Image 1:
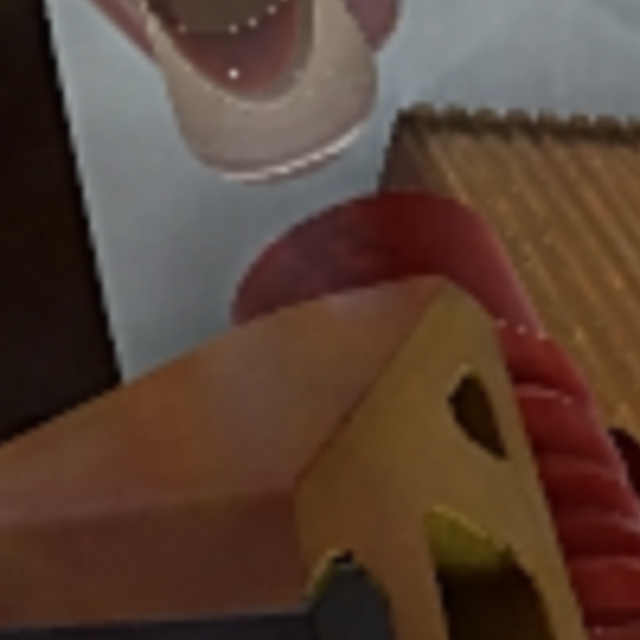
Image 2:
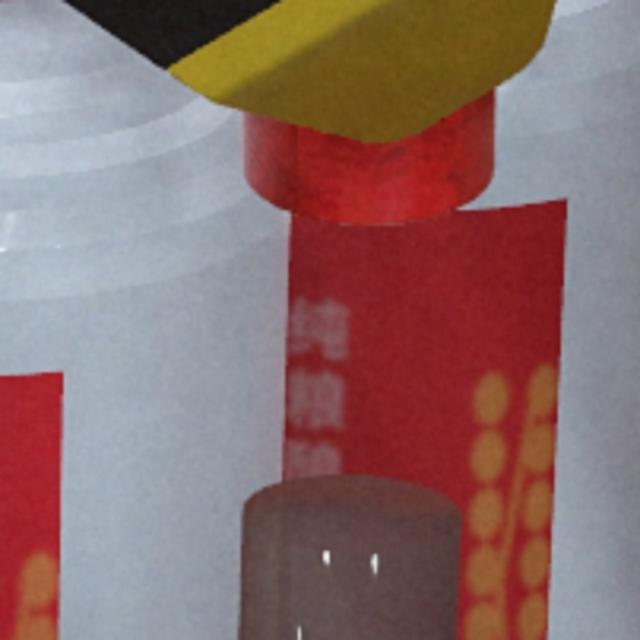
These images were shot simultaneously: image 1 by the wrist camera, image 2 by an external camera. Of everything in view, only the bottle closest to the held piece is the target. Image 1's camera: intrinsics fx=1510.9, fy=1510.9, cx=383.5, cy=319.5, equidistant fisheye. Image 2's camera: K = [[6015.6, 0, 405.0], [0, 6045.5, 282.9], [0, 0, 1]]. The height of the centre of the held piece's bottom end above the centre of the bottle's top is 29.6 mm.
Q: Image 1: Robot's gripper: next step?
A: Swing the held piece's back end 8° nearer to the camera, pivoting on its leading end. Then slide it straight on.
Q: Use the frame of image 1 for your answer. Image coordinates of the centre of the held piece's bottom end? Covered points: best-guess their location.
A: (366, 293)
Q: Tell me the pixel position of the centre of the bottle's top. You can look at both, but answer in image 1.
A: (277, 96)
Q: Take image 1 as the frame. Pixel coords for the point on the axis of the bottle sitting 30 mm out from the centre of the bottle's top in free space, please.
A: (364, 301)
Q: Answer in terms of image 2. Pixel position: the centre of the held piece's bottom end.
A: (368, 174)
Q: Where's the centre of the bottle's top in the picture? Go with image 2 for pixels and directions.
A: (352, 513)
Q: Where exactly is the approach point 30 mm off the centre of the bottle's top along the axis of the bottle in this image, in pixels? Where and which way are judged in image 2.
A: (363, 171)
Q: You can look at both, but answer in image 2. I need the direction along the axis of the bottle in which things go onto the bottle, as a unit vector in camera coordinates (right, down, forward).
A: [-0.04, 0.95, 0.32]
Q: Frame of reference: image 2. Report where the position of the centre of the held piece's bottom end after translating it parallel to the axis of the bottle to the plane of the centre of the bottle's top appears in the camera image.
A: (356, 512)
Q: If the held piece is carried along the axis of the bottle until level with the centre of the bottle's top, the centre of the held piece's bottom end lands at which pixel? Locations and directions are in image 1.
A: (280, 92)
